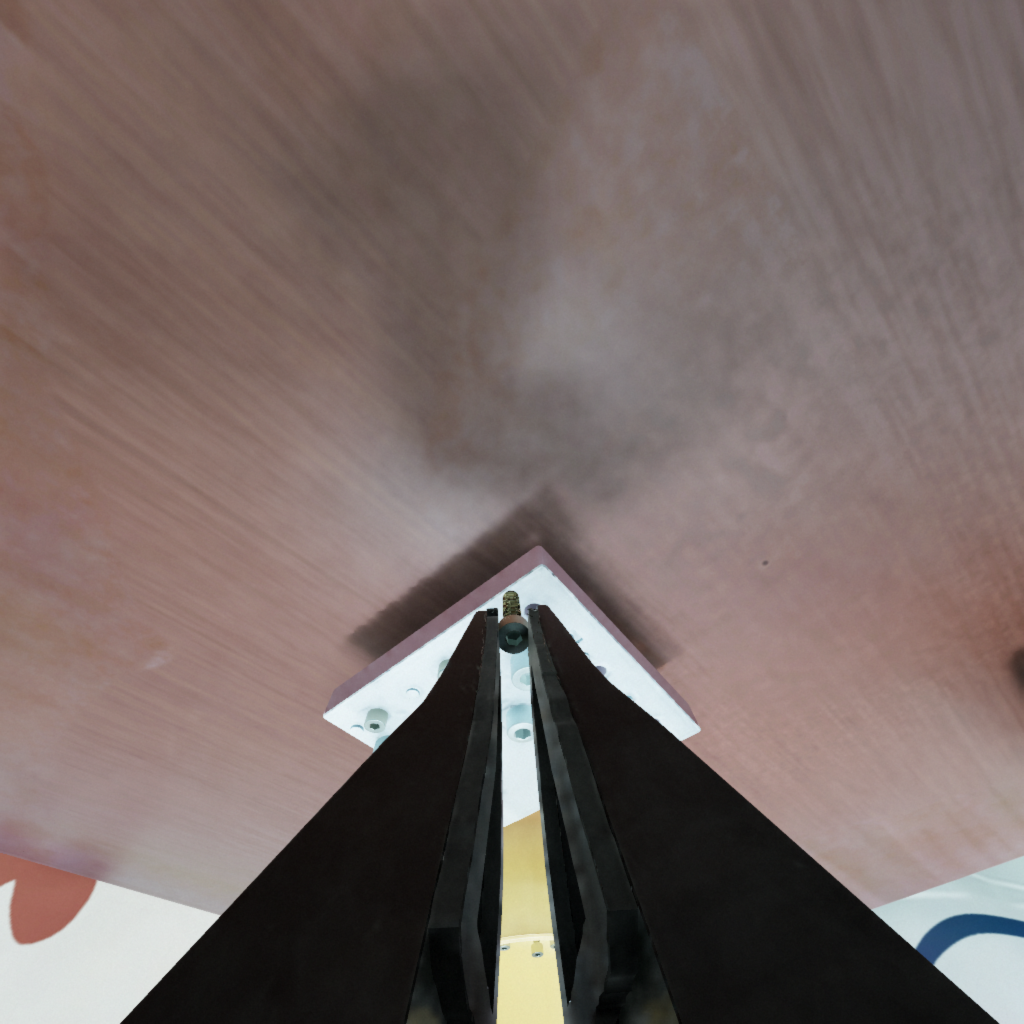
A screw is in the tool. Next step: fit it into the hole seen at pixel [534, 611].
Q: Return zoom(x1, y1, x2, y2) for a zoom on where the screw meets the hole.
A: zoom(390, 500, 630, 740)
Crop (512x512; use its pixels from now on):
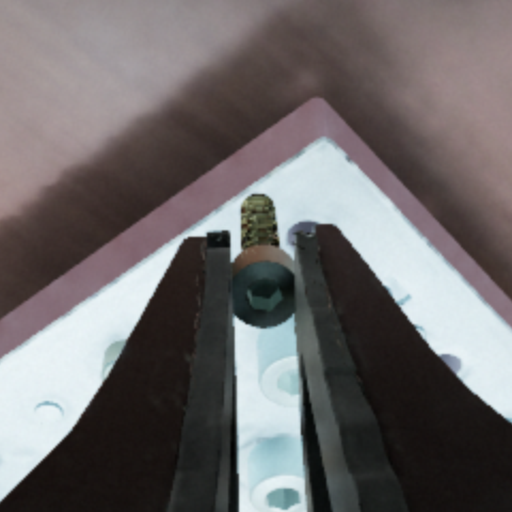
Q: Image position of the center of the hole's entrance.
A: (307, 238)
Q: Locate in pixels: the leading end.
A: (257, 205)
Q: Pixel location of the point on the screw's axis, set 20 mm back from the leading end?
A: (262, 275)
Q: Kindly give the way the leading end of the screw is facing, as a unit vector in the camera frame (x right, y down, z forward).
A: [-0.04, -0.19, 0.98]
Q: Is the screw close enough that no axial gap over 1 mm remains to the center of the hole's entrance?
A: no
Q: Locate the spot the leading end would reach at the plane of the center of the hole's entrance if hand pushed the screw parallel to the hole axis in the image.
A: (254, 157)
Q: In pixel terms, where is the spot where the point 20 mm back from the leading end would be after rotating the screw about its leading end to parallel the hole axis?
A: (262, 314)
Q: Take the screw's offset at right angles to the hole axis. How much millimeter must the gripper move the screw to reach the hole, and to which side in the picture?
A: 7.0 mm to the right
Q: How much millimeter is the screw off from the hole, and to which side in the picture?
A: 7.0 mm to the left
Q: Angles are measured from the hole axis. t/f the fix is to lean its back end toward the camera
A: false
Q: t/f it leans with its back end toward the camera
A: true
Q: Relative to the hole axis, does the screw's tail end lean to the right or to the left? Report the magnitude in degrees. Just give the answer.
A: right, 1 degree
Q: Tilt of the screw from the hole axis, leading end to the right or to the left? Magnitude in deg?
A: left, 1 degree
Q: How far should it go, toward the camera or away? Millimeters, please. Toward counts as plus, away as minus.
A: -16.5 mm
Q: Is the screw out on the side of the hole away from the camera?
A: No
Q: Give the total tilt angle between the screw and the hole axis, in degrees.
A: 16 degrees
